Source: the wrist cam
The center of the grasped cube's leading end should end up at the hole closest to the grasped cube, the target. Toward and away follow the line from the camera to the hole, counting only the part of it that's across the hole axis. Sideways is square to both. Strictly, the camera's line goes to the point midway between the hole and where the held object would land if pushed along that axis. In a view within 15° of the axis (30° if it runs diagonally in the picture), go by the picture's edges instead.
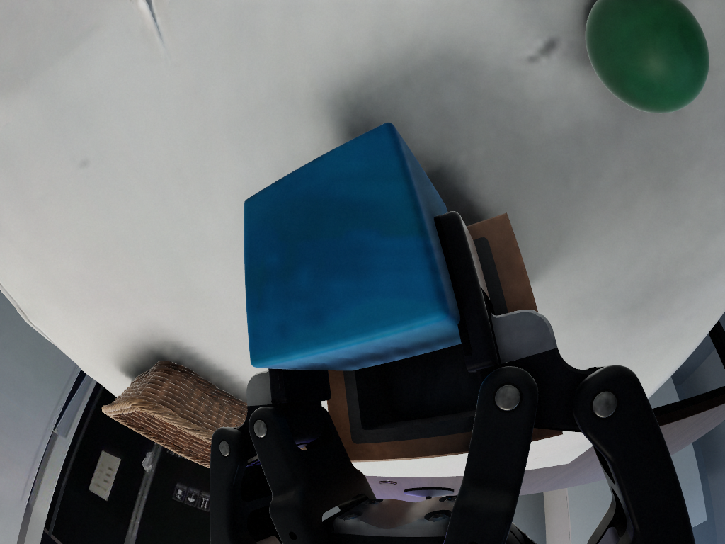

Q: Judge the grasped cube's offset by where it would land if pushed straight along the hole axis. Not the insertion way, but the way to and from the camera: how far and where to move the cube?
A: 15.5 mm closer to the camera
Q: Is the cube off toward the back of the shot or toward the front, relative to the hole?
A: Toward the back
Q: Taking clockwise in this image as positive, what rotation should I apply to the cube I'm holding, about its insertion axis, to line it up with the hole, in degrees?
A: +2°
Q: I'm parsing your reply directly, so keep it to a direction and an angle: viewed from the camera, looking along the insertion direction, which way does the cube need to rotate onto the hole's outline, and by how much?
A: clockwise 2°
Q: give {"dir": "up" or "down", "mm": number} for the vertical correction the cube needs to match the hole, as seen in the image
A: {"dir": "down", "mm": 15.0}
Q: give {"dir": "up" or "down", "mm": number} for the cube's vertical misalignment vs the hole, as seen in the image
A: {"dir": "up", "mm": 15.0}
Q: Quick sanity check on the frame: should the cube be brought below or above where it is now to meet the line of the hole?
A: Below
